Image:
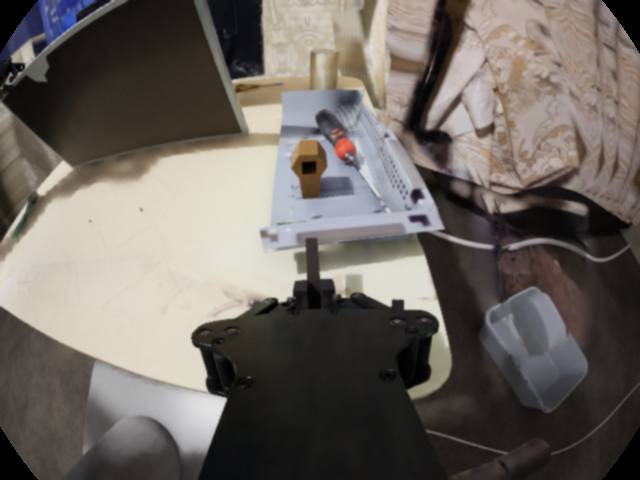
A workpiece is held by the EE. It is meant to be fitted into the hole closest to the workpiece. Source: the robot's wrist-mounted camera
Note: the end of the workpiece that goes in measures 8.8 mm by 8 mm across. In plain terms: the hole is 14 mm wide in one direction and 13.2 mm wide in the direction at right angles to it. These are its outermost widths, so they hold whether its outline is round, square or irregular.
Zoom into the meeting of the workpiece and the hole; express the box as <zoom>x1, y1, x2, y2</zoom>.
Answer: <zoom>220, 120, 430, 330</zoom>
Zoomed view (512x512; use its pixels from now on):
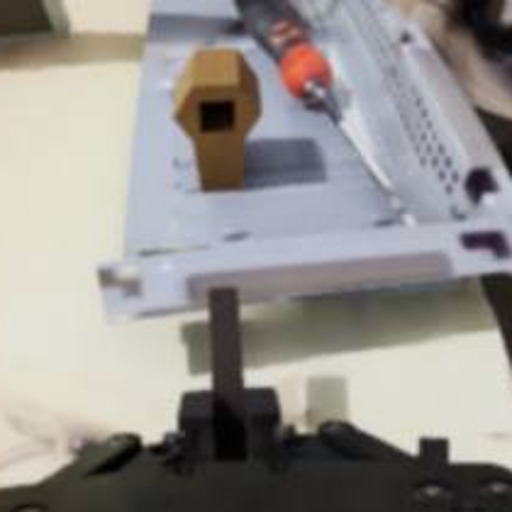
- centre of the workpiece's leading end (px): (223, 295)
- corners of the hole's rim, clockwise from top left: (198, 102), (234, 100), (235, 131), (200, 132)
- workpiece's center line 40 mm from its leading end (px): (229, 438)
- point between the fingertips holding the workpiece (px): (230, 422)
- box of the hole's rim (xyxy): [198, 100, 235, 132]
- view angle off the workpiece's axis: 60 deg
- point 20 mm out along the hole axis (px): (216, 149)
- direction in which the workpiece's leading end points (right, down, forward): [-0.05, -0.87, 0.50]
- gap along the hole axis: 86.2 mm
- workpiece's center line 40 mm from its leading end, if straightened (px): (225, 428)
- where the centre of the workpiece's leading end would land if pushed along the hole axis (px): (222, 112)
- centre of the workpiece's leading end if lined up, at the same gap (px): (216, 299)
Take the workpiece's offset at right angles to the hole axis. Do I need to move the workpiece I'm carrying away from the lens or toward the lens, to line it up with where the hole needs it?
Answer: I need to move it away from the lens.
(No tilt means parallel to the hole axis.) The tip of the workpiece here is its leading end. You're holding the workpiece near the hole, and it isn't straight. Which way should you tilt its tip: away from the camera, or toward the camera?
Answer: away
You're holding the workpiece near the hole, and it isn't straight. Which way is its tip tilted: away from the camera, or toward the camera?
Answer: toward
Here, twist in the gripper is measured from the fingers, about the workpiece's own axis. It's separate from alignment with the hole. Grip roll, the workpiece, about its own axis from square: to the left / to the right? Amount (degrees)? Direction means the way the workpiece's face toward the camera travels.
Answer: Can't tell exactly from this view: probably between 13 deg left and 17 deg right. A closer look or another angle would help.
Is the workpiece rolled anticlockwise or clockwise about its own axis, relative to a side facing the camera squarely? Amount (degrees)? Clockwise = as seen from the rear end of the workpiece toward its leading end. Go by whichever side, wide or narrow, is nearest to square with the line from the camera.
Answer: Unclear from this view: somewhere between 24 deg clockwise and 6 deg anticlockwise. I'd look again from closer, or from another side.
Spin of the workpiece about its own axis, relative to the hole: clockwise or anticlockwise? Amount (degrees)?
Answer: Hard to tell from this view: probably between 16 deg clockwise and 14 deg anticlockwise. I'd look again from closer, or from another side.
